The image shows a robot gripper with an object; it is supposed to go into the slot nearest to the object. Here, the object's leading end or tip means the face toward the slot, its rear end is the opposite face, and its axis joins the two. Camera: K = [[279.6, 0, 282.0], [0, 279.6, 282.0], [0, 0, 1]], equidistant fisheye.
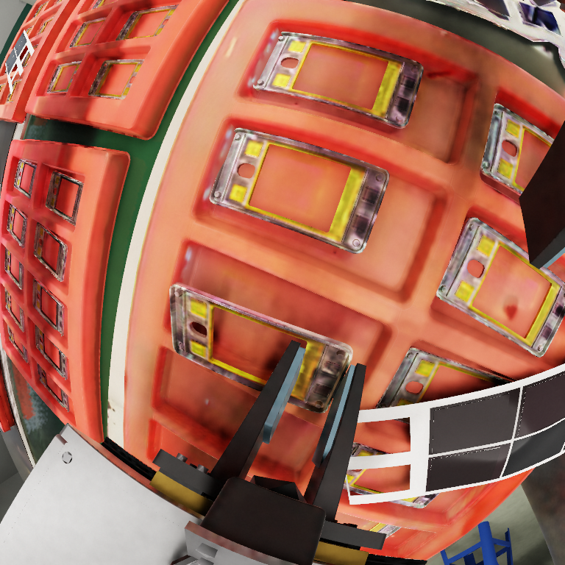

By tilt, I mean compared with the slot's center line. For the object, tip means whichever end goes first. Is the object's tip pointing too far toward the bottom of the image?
No
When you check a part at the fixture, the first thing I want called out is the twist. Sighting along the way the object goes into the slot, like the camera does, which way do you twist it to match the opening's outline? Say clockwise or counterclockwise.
clockwise
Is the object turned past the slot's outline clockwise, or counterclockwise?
counterclockwise
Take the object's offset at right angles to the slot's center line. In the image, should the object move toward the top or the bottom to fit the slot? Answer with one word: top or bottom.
top
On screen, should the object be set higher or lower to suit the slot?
higher
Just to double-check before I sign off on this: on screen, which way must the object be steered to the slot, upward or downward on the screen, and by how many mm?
Upward, 4.0 mm
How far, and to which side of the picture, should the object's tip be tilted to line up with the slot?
4.8° to the left
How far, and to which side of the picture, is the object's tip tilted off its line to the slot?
4.8° to the right
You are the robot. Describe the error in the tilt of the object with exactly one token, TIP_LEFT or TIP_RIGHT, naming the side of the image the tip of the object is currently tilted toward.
TIP_RIGHT
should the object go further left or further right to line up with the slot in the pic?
further right
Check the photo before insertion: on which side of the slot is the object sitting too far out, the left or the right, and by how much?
The left, 2.5 mm
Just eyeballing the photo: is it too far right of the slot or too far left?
It's too far left.
